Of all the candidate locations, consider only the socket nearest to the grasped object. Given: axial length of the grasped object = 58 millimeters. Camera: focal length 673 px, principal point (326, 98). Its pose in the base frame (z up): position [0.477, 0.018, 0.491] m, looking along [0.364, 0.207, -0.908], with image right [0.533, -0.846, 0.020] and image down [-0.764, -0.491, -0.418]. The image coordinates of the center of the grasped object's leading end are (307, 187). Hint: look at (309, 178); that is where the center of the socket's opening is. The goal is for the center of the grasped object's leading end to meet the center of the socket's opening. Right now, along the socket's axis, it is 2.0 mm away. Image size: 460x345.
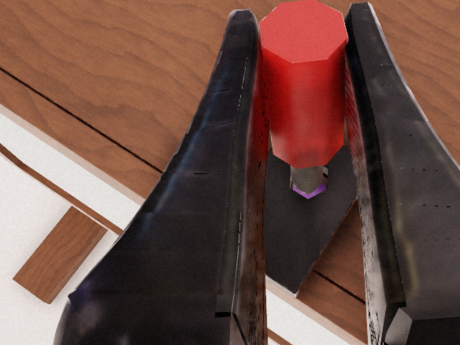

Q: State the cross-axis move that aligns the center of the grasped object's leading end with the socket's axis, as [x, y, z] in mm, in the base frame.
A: [2.8, 1.3, 0.0]
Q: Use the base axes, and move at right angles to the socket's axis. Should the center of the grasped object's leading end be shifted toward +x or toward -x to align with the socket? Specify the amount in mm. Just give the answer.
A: 2.8 mm +x
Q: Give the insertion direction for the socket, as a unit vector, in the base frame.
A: [0.00, 0.00, -1.00]
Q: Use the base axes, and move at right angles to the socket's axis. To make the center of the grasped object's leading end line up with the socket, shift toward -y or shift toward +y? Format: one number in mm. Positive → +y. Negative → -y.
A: 1.3
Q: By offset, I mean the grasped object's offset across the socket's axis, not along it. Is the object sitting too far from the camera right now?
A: No
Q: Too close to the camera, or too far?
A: Too close.
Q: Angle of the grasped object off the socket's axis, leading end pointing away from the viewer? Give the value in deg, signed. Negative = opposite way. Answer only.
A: -13
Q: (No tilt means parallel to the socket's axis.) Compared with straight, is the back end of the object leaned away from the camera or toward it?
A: Away from the camera
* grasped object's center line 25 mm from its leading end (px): (306, 130)
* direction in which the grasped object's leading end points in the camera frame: [-0.01, 0.62, 0.79]
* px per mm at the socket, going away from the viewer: 3.7
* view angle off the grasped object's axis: 31 degrees
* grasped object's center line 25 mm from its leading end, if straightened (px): (306, 153)
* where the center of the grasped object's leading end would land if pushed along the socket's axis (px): (307, 189)
